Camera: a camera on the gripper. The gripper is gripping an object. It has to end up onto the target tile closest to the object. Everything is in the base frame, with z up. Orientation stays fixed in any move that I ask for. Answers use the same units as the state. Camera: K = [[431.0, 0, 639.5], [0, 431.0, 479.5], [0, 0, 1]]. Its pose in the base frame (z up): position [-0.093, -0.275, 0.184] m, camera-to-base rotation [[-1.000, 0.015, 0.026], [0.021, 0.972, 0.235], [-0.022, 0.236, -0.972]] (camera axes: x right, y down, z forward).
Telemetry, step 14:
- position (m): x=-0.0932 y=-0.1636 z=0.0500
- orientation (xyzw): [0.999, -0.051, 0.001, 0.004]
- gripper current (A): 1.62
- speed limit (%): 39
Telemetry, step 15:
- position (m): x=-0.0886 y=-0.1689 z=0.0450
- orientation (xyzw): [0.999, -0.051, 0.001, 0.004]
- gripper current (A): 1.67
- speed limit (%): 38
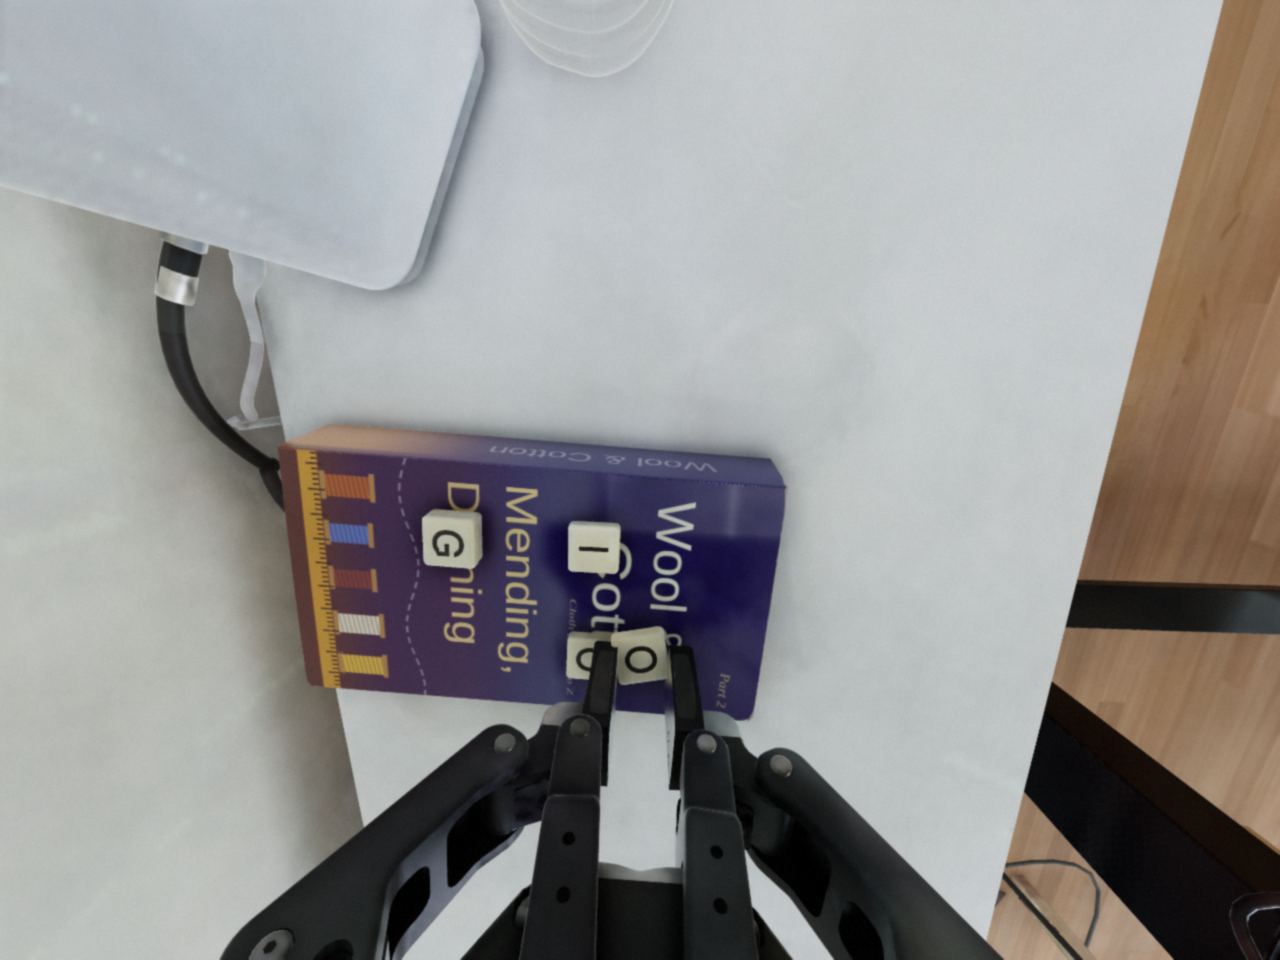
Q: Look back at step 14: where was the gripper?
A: x=-0.0932 y=-0.1636 z=0.0500

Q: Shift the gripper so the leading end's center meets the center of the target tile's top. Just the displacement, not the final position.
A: x=0.0205 y=0.0101 z=-0.0096
